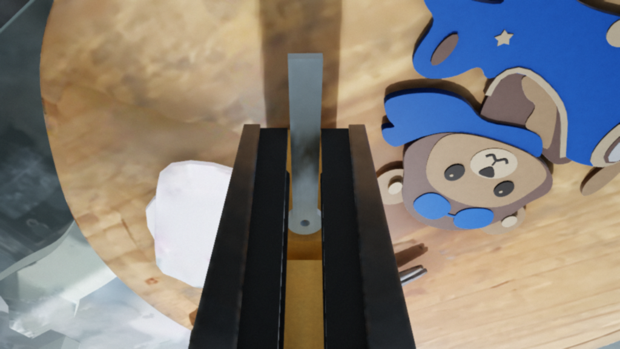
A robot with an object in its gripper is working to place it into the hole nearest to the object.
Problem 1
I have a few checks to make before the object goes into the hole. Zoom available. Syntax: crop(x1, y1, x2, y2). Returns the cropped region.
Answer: crop(250, 130, 410, 290)
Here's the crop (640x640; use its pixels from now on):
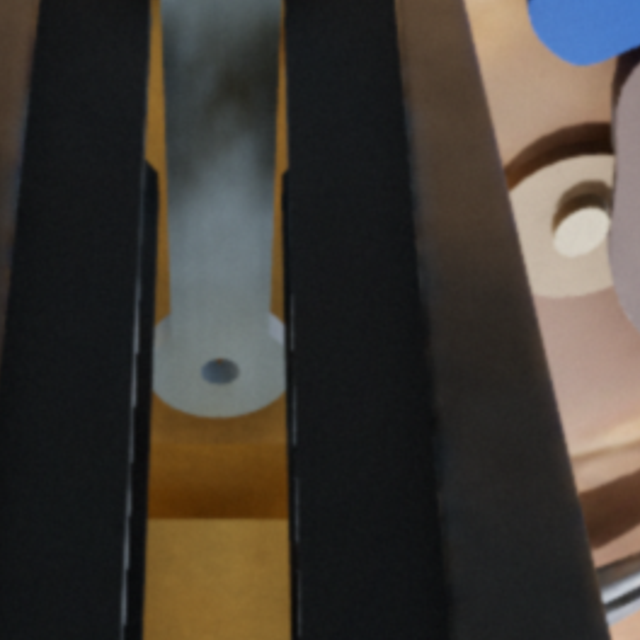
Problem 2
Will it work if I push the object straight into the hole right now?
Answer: No. Move the object 2.0 mm towards the camera. Then guide it straight in.
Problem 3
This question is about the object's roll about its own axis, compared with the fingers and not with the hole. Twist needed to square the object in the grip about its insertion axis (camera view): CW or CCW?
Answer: CW
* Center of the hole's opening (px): (215, 481)
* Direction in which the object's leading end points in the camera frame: [-0.01, 0.71, 0.70]
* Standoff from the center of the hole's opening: 7.3 mm
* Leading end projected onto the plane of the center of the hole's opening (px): (219, 462)
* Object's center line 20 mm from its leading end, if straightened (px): (220, 232)
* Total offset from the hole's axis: 2.0 mm
